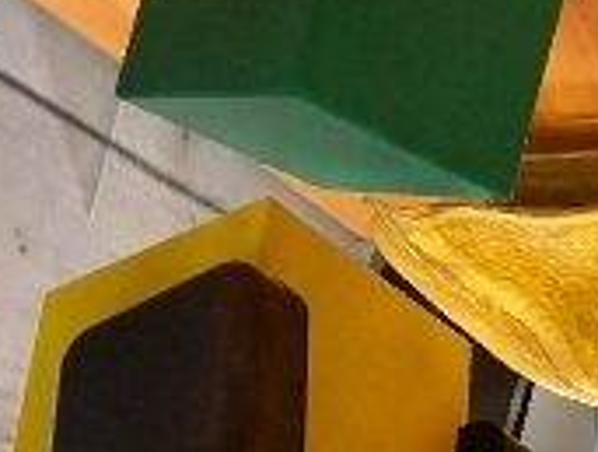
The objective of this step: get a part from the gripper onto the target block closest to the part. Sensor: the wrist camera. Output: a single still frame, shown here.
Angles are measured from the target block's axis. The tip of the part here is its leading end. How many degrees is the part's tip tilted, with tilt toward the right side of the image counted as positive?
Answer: -7°
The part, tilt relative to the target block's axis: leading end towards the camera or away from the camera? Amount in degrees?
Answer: away, 26°
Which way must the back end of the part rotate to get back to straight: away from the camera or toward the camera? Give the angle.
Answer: Away from the camera, 26°
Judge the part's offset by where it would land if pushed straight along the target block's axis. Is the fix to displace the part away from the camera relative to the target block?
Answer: Yes
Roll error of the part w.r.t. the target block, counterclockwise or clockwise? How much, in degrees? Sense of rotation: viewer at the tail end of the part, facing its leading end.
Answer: clockwise, 3°
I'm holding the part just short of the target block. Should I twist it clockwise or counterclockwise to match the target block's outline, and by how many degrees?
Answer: Counterclockwise, 3 degrees.
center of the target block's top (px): (310, 150)
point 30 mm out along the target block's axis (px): (231, 444)
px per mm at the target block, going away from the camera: 2.0
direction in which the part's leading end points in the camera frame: [0.07, -0.89, 0.45]
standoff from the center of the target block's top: 17.5 mm
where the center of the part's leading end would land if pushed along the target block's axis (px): (308, 139)
